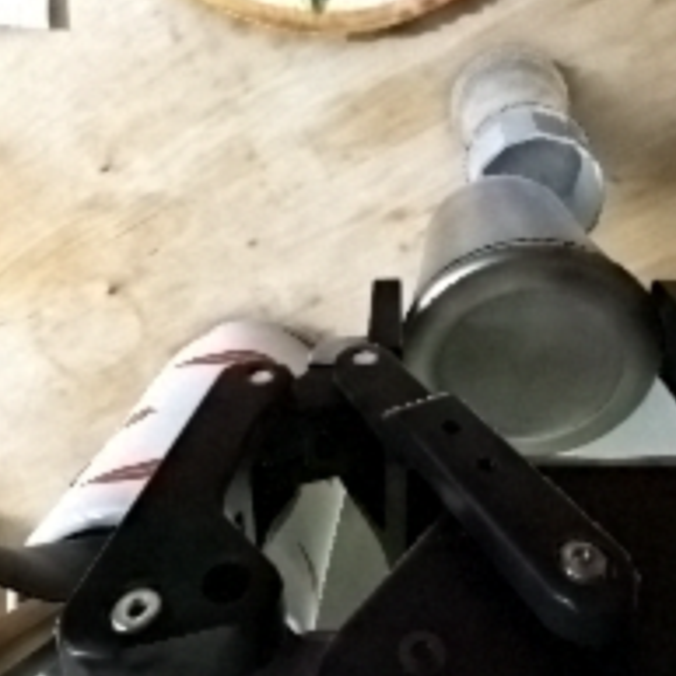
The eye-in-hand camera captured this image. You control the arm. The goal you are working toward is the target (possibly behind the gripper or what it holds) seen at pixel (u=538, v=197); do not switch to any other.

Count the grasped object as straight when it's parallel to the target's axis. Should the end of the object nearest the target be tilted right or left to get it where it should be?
right
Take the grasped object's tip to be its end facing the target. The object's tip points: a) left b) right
a
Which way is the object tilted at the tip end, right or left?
Left
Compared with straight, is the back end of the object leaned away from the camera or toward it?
Away from the camera
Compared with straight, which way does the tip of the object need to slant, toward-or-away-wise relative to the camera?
Away from the camera
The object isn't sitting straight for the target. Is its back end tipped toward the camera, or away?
Away
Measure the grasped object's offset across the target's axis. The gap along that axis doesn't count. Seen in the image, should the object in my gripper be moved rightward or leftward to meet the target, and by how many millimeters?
Rightward, 15.5 mm
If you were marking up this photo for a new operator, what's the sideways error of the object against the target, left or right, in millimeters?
Left, 15.5 mm
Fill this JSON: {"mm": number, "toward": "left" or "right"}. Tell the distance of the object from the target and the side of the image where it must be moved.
{"mm": 15.5, "toward": "right"}
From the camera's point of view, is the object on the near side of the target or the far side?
The far side.
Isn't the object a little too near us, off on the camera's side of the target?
No
